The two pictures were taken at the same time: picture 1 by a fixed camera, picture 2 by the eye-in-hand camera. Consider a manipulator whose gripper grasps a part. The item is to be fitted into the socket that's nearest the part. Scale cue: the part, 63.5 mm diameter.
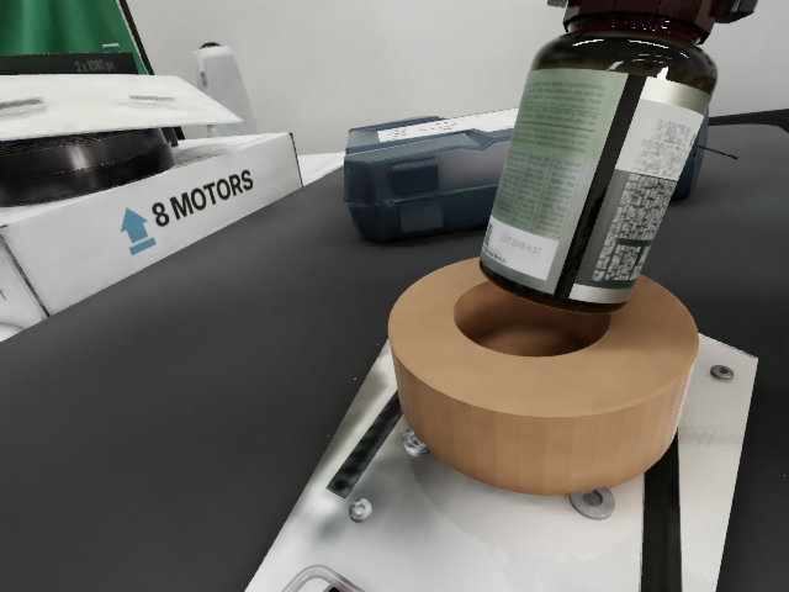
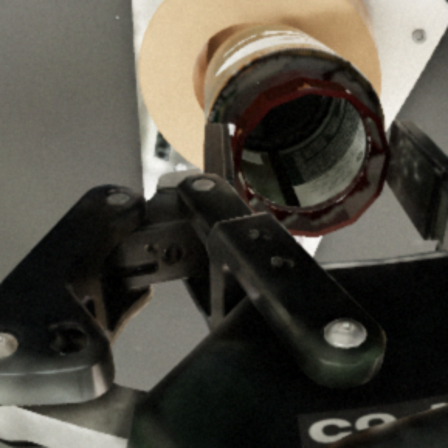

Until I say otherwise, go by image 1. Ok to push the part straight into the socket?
Not yet. Tilt the part's back end 14° left and 13° towards the camera, pivoting on its leading end. Move the part 8 mm left and 4 mm towards the camera. Then push it straight in.
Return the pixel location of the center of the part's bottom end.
[546, 287]
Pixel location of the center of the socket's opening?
[527, 310]
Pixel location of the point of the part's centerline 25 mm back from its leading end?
[565, 232]
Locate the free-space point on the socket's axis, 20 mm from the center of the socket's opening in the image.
[528, 270]
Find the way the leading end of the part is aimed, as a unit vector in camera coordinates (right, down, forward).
[-0.18, 0.91, 0.36]
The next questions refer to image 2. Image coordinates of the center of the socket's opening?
[256, 84]
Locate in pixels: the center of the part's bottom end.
[268, 86]
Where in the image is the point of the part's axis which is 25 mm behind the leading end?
[274, 98]
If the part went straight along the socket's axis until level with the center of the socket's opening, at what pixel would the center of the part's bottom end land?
[270, 78]
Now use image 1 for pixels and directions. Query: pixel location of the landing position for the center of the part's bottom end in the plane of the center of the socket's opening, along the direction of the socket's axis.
[545, 306]
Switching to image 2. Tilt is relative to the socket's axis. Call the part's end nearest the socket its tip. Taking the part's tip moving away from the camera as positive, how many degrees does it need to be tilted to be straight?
-17°
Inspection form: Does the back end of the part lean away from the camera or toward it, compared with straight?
The back end leans 17° toward the camera.
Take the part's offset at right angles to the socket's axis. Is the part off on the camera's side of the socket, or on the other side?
the camera's side
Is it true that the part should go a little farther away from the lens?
Yes
